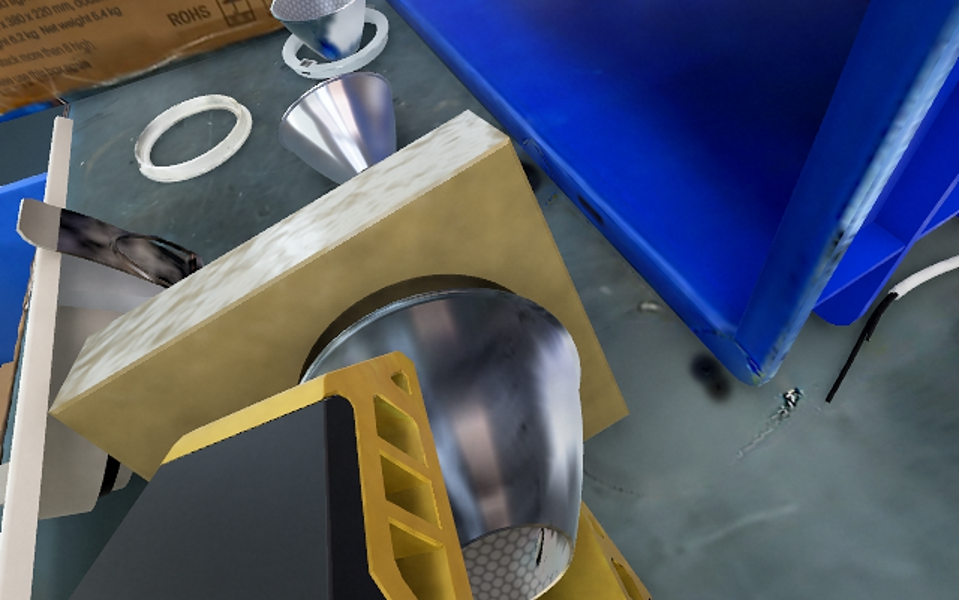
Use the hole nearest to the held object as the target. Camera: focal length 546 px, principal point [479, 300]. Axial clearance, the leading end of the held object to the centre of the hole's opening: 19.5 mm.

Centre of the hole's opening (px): [432, 389]
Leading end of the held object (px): [444, 411]
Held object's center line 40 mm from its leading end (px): [491, 551]
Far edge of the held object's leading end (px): [476, 493]
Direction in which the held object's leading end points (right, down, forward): [-0.29, -0.54, 0.79]
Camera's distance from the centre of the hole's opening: 16.5 cm
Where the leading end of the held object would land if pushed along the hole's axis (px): [427, 368]
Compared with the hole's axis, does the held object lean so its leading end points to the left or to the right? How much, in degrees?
Right, 2°
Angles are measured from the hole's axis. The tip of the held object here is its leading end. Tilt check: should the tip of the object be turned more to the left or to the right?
left
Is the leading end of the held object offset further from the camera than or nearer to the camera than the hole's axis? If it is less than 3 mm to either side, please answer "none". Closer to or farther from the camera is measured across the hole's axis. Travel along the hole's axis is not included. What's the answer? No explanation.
Nearer
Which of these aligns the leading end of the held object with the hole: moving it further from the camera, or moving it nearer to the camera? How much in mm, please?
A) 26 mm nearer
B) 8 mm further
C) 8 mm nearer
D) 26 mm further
B
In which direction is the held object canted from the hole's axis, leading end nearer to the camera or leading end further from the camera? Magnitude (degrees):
Nearer, 3°
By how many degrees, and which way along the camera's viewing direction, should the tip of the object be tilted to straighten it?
3° away from the camera
